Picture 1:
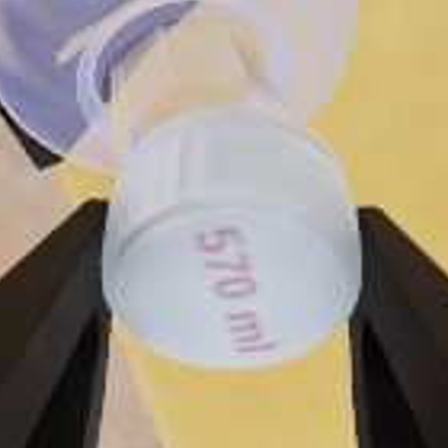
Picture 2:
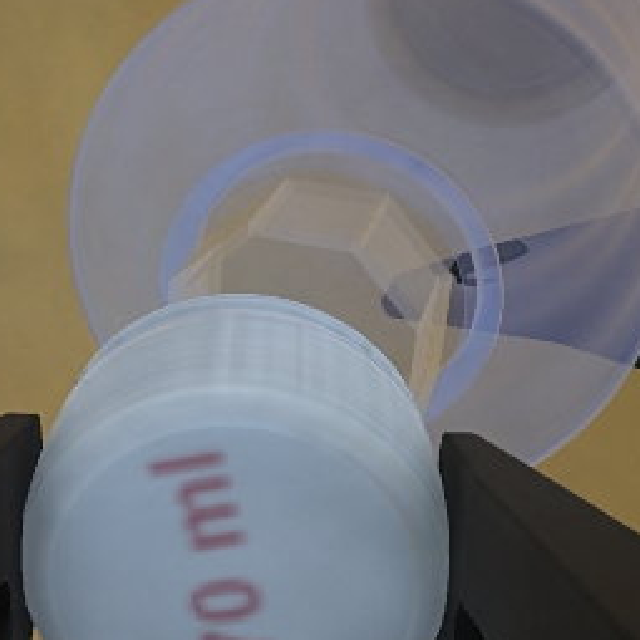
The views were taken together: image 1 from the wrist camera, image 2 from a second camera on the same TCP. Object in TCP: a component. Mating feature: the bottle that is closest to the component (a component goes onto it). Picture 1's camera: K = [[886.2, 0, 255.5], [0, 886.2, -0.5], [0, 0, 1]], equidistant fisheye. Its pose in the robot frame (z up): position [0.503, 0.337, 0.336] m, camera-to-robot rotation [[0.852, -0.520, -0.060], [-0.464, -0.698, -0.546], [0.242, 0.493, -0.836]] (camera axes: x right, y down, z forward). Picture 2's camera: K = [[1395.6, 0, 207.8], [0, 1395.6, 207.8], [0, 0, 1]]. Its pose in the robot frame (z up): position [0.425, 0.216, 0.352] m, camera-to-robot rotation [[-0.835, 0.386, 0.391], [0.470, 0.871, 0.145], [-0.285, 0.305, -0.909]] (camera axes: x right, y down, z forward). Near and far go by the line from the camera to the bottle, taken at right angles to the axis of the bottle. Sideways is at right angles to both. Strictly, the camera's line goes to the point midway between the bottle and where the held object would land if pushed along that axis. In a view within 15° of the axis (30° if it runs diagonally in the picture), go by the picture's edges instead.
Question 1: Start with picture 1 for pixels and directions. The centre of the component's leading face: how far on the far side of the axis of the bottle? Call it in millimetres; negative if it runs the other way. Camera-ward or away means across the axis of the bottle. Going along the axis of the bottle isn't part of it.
-2.8

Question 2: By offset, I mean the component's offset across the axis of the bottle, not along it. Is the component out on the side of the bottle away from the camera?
No

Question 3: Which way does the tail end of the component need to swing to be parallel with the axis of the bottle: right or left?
right

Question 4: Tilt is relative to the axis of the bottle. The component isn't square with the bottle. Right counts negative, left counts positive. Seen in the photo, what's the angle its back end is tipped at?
12.4°
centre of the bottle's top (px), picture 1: [205, 145]
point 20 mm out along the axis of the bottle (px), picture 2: [236, 452]

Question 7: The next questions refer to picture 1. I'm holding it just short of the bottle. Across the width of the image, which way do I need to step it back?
To the left.
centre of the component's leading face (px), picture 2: [241, 458]
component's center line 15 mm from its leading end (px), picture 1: [231, 274]
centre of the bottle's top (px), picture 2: [291, 356]
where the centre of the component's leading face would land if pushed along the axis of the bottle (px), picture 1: [209, 129]
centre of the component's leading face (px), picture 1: [232, 197]
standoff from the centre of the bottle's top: 15.5 mm
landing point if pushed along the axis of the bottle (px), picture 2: [283, 383]
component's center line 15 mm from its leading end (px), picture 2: [234, 559]

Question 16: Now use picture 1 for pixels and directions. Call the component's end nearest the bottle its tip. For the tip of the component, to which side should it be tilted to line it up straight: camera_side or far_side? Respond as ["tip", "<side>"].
["tip", "camera_side"]

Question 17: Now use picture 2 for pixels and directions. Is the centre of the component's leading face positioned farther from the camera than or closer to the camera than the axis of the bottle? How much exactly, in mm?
farther, 3.0 mm

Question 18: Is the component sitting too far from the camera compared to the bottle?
Yes
